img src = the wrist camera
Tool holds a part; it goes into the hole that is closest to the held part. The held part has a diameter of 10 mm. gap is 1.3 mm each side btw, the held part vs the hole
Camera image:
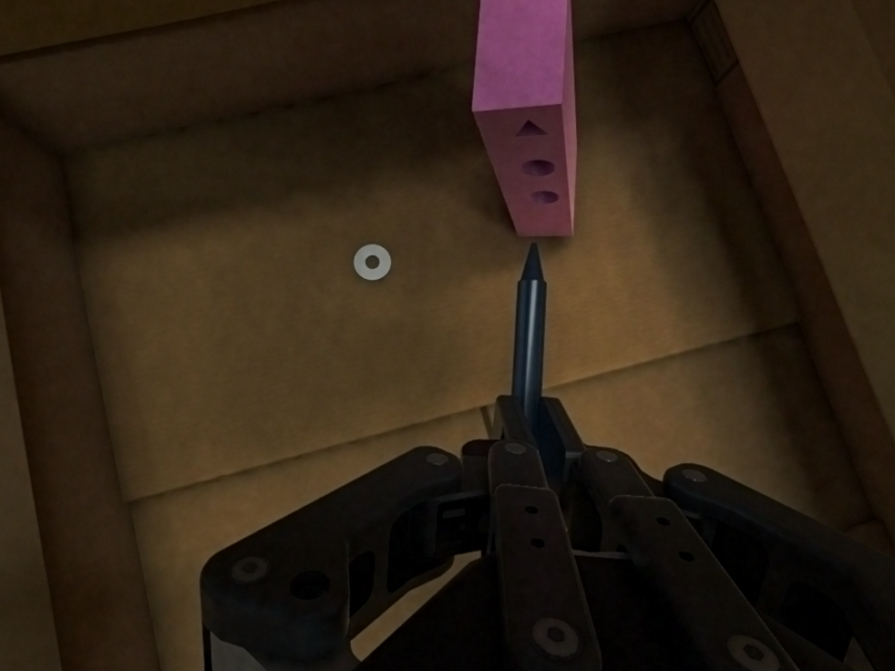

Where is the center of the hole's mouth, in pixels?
(537, 168)

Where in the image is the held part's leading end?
(534, 242)

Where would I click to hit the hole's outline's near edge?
(538, 159)

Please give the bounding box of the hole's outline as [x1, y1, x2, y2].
[520, 159, 555, 176]

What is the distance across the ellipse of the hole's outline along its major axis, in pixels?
35 px

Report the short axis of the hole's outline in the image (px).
16 px

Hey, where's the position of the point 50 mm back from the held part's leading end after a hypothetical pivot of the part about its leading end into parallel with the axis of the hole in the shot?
(525, 387)

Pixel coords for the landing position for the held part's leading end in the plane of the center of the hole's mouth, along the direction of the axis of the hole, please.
(538, 162)

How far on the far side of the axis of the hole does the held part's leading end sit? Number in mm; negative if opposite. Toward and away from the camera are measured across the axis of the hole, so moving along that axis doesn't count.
-4.4
